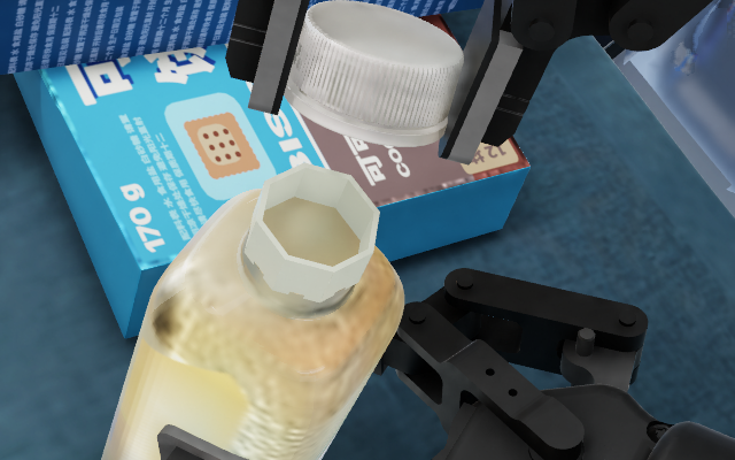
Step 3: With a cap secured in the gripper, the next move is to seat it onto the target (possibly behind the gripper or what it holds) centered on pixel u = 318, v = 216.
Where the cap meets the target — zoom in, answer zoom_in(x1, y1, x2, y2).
zoom_in(170, 0, 520, 350)
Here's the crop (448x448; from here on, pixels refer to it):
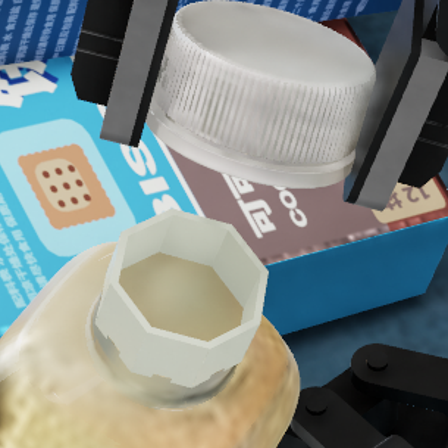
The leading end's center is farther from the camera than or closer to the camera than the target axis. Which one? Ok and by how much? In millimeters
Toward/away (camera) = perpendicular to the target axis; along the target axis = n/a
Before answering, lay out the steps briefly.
Leading end at (248, 137), target at (189, 276)
Gap along the axis ≈ 43.2 mm
Pushed straight on, it lands at (189, 275)
Its miss has a component of 0.9 px farther from the camera
Scale that way ≈ 4.32 px/mm
Offset = 0.9 / 4.32 = 0.2 mm
So: 0.2 mm farther
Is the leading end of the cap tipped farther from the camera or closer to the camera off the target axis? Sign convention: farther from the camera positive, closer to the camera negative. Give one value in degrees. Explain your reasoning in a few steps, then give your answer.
Leading end at (248, 137)
10 mm back along its center line: (263, 84)
If it were straight, that would be at (263, 101)
The difference has a component of 20.8 px farther from the camera
At about 4.51 px/mm, that's 20.8 / 4.51 = 4.6 mm
Its top leans asin(4.6 / 10) = 27° that way, so its leading end points closer to the camera
So: -27
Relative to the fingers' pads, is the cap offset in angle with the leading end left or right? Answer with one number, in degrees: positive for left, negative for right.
0
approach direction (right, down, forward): [-0.26, 0.53, 0.81]
